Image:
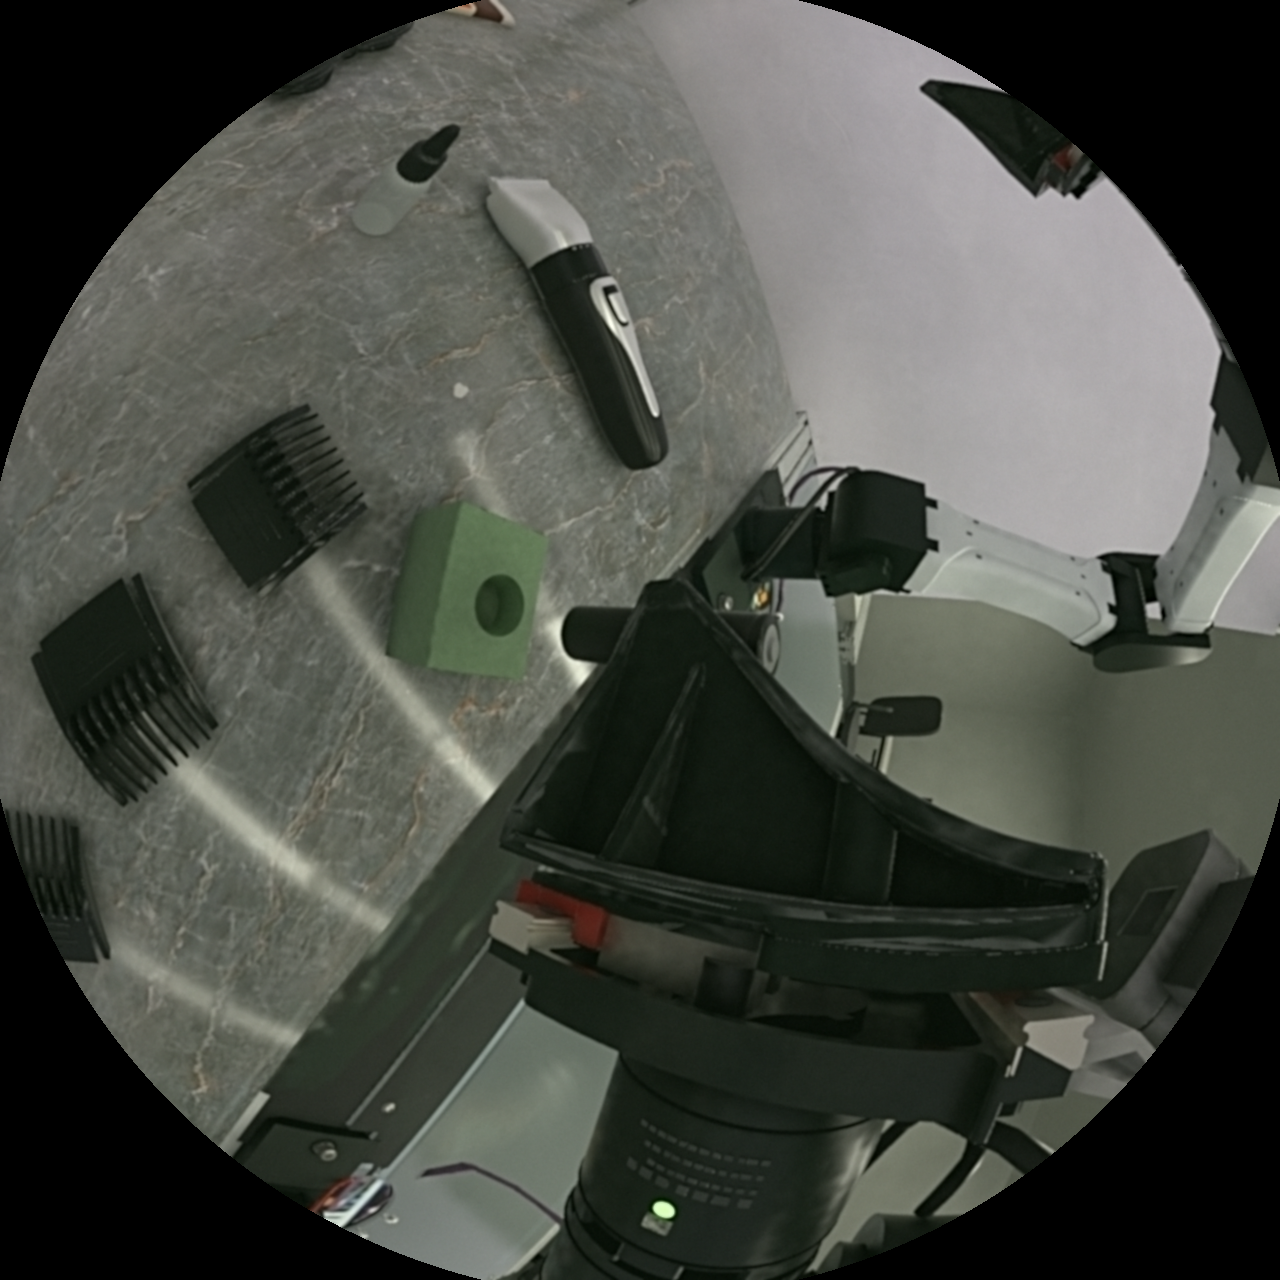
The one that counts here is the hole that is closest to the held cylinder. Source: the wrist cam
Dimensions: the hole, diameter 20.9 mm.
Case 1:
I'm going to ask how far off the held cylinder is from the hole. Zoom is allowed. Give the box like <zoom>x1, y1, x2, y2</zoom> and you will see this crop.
<zoom>410, 520, 650, 760</zoom>
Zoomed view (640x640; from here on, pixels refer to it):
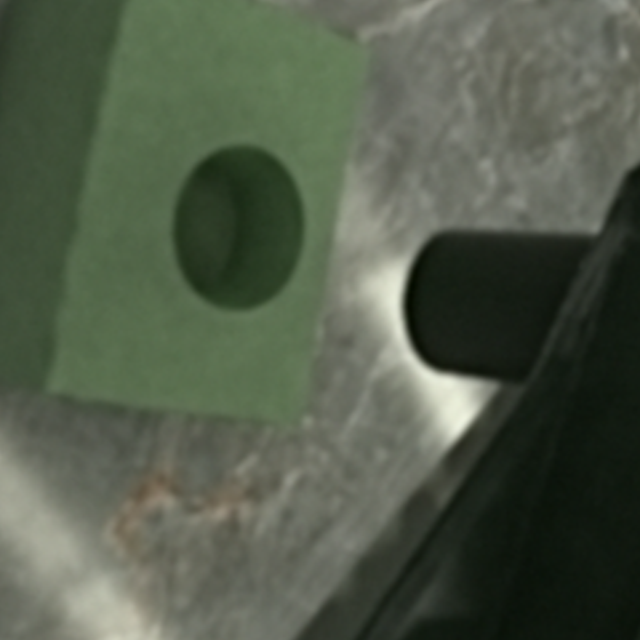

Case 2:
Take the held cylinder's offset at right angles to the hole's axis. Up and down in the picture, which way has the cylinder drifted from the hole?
Down

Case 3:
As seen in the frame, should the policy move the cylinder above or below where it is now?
Above

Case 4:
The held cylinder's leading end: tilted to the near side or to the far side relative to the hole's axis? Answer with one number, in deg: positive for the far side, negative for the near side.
-1

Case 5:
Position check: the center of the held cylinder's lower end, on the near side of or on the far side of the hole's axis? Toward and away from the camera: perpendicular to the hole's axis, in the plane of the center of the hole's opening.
Far side

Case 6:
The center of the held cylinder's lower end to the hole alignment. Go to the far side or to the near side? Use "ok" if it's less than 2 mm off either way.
Near side

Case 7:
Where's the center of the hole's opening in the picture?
(241, 228)

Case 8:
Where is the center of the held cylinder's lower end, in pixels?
(448, 301)

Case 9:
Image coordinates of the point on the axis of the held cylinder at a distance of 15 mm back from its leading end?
(545, 309)

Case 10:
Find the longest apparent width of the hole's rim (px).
168 px

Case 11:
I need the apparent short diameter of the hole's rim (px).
133 px

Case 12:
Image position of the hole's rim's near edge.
(172, 221)

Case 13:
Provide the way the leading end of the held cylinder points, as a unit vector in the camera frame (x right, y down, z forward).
[-0.82, -0.07, 0.56]

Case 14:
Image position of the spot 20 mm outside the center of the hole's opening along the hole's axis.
(346, 233)

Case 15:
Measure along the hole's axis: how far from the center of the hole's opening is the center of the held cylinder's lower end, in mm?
21 mm

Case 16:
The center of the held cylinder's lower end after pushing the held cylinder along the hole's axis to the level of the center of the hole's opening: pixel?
(336, 290)

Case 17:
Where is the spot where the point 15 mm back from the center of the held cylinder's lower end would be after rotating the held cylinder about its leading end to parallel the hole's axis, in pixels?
(543, 310)
